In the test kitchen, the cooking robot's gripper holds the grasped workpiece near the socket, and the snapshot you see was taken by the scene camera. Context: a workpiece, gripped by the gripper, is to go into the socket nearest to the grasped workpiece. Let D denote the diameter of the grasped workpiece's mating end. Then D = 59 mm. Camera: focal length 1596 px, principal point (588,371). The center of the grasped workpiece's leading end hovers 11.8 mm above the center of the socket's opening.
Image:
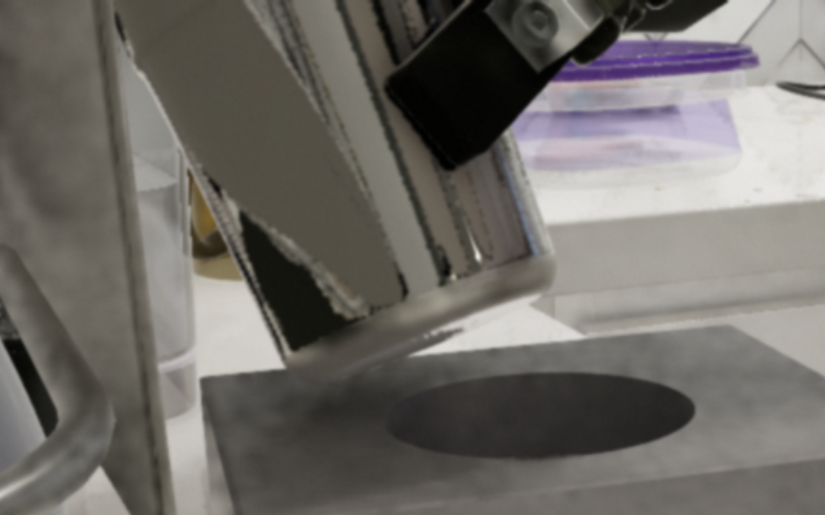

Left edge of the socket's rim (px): (383,419)
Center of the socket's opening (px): (539,411)
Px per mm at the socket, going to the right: 5.2
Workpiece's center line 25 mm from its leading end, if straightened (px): (425,213)
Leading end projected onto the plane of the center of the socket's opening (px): (435,396)
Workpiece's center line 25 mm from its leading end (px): (384,222)

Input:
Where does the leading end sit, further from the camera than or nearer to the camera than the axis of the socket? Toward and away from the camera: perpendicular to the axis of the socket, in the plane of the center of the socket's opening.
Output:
Further

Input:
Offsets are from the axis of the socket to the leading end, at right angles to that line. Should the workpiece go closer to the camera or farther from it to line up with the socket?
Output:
Closer
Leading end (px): (432,339)

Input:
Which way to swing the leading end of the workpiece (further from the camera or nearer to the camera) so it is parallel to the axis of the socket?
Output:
Further

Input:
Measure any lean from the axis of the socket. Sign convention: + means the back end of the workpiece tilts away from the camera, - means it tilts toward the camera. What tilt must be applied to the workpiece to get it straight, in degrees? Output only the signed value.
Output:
-16.4

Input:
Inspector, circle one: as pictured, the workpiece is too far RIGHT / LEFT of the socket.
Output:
Left

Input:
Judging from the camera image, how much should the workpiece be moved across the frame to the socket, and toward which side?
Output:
20 mm toward the right

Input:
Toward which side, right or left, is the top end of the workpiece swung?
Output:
left

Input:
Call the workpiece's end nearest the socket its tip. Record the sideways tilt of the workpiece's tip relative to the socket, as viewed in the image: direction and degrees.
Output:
Right, 19.2°
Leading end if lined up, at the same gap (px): (537,351)
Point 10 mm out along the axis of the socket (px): (537,361)
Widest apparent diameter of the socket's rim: 311 px
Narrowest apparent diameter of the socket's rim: 86 px
